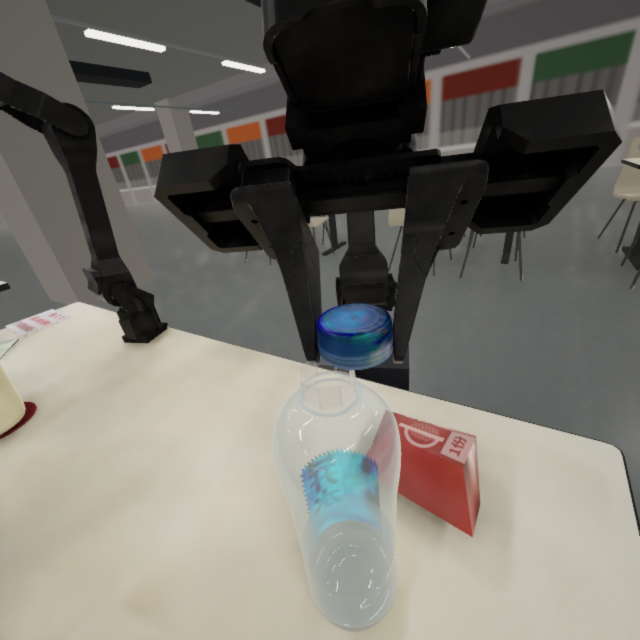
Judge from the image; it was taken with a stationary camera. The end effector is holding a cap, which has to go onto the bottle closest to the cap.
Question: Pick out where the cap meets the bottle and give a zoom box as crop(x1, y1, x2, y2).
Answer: crop(240, 210, 470, 440)
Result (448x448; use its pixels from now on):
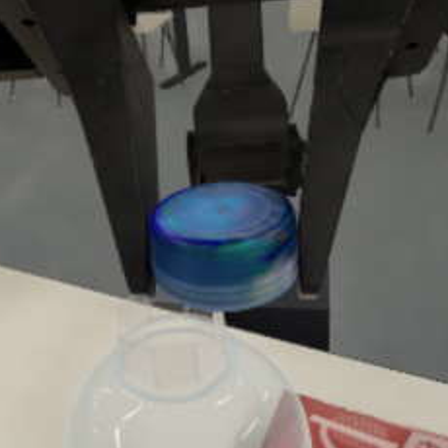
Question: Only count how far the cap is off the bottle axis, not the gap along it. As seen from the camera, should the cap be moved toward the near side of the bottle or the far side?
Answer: far
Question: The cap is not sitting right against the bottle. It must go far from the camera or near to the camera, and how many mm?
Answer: Far from the camera, by 2.4 mm.
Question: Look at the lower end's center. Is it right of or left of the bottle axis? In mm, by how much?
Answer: Right, 14.4 mm
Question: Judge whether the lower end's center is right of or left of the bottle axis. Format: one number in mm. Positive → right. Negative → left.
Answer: 14.4
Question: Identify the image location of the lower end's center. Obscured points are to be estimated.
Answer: (225, 269)
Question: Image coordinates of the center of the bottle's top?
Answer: (167, 312)
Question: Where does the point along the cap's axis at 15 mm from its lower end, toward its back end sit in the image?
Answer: (220, 211)
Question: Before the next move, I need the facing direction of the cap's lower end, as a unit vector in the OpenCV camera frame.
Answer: [0.12, 0.89, 0.45]
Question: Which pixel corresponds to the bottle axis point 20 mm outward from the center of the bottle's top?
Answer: (158, 241)
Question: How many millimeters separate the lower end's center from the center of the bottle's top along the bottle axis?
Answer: 12.3 mm
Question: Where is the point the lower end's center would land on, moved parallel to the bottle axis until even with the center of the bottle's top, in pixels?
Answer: (228, 313)
